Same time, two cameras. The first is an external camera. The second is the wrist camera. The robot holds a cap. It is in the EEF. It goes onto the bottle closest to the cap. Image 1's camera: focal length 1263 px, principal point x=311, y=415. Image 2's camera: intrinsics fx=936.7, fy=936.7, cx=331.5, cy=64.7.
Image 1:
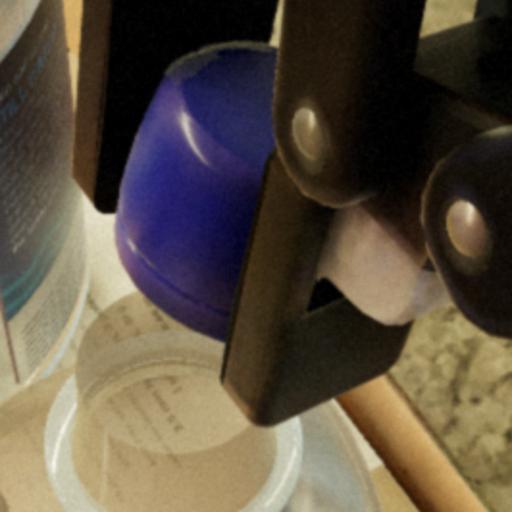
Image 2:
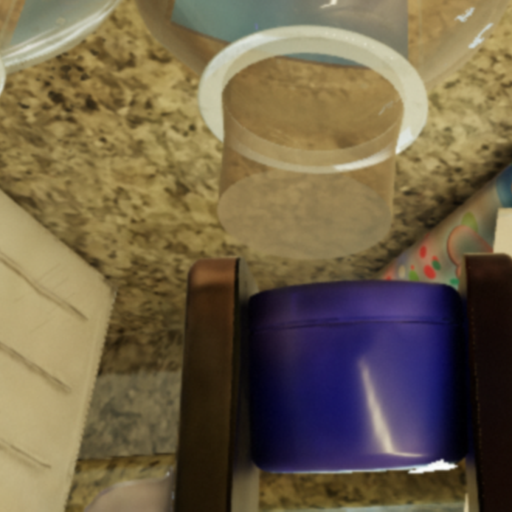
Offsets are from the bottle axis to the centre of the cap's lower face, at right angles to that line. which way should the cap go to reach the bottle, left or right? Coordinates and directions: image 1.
left
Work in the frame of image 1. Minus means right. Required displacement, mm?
6.6 mm
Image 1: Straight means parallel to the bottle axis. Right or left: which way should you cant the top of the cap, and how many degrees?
Left, 14 degrees
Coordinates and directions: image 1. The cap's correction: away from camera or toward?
Toward the camera.
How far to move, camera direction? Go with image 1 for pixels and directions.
11.5 mm toward the camera.
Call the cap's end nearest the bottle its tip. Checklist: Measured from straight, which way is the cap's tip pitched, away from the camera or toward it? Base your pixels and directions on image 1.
The tip is pitched 14° toward the camera.
